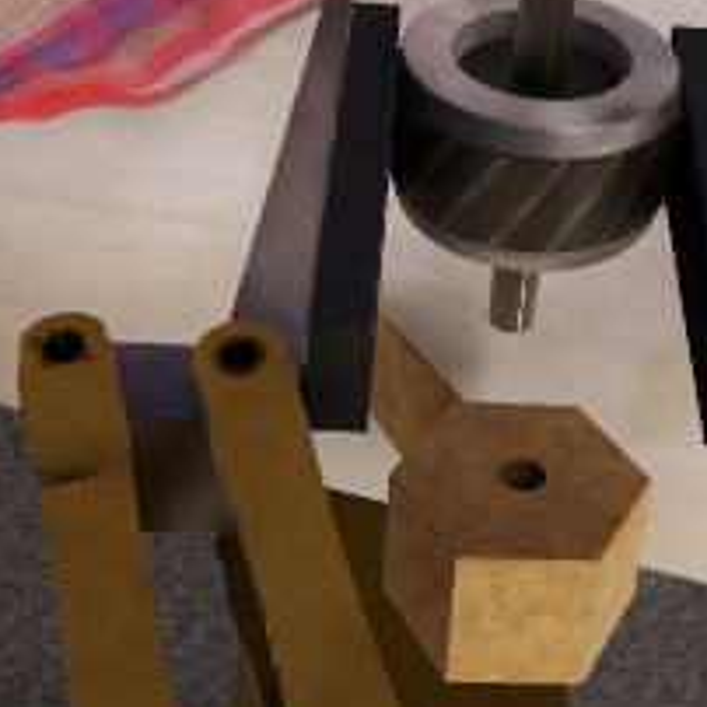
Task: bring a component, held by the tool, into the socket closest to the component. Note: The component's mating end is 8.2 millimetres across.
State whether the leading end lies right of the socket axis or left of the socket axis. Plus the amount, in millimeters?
5.0 mm left
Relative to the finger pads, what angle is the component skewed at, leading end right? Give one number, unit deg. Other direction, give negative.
0.7
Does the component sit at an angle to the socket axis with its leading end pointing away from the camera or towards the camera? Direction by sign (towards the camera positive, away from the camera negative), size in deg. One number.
-7.4
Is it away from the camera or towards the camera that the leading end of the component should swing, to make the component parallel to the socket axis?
Towards
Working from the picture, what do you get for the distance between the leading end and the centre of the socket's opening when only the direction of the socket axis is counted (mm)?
34.7
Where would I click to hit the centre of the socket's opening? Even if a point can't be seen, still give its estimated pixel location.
(522,474)
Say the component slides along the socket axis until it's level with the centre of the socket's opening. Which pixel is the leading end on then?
(495,475)
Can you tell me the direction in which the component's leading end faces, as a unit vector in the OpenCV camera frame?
[-0.10, 0.84, 0.53]
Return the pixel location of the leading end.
(510,320)
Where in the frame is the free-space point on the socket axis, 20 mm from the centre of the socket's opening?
(532,388)
